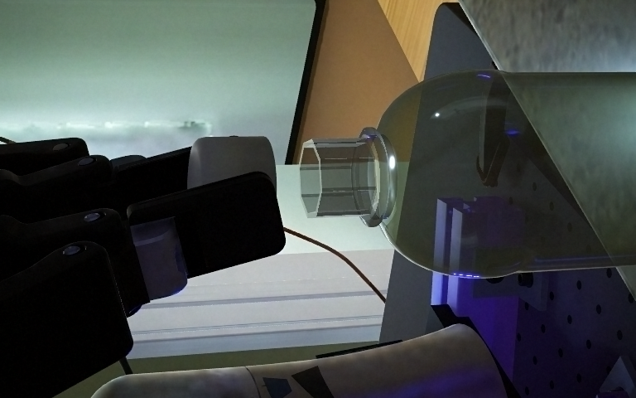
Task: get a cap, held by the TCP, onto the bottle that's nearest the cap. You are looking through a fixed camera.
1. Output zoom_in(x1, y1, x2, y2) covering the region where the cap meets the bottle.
zoom_in(220, 120, 370, 270)
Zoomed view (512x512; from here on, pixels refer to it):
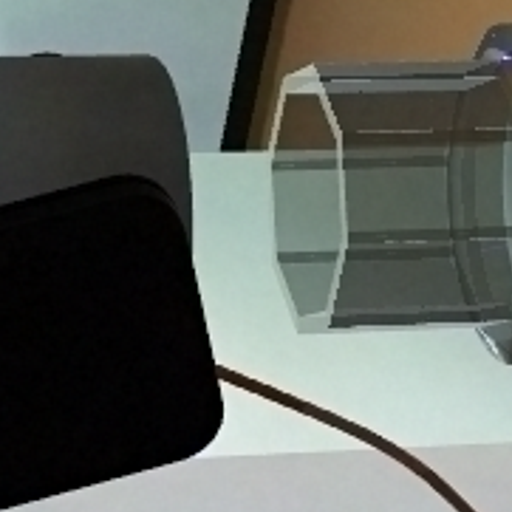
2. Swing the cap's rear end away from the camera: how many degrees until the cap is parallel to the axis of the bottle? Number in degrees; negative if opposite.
-0.8
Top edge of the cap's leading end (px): (150, 54)
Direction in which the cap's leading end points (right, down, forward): [0.96, -0.01, 0.28]
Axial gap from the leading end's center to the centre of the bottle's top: 13 mm
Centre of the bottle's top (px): (305, 200)
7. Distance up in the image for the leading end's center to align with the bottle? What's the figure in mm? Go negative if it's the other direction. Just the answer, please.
2
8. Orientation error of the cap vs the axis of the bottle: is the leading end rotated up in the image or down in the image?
Down
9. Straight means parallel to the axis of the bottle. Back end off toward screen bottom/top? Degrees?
Toward screen top, 1.6°
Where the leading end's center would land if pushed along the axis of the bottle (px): (305, 225)
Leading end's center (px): (151, 230)
